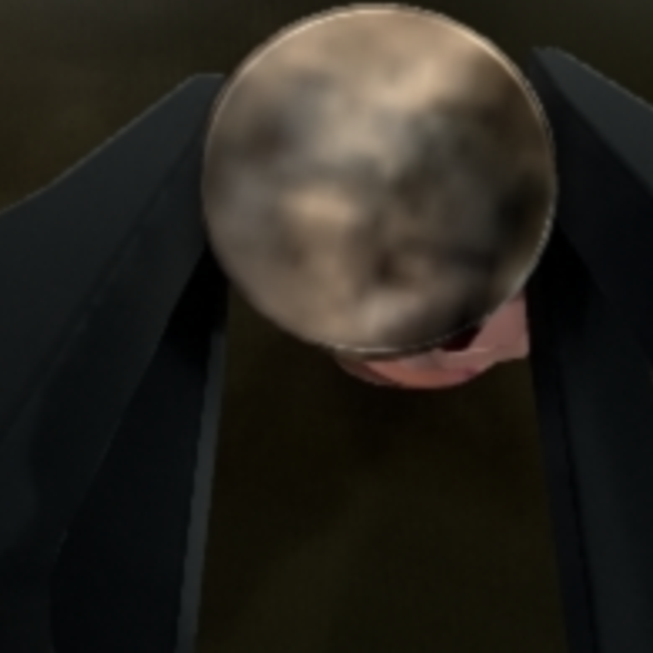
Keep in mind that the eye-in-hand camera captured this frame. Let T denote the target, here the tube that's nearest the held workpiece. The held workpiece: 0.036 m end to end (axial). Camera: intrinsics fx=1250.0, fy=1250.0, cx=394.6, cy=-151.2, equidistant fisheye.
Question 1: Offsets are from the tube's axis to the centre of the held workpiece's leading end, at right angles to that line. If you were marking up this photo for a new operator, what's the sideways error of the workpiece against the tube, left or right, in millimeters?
Left, 10.1 mm

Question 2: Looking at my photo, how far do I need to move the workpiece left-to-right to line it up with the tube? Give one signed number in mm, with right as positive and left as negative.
+10.1 mm

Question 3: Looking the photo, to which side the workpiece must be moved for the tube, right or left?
Right

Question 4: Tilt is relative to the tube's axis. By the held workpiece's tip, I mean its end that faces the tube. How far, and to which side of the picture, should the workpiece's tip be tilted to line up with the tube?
5° to the left

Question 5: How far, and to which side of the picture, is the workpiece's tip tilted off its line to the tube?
5° to the right

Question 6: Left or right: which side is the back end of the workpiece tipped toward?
Left

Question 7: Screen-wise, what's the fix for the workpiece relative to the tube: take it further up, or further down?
Take it further down on the screen.

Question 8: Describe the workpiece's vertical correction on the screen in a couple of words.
Move it down
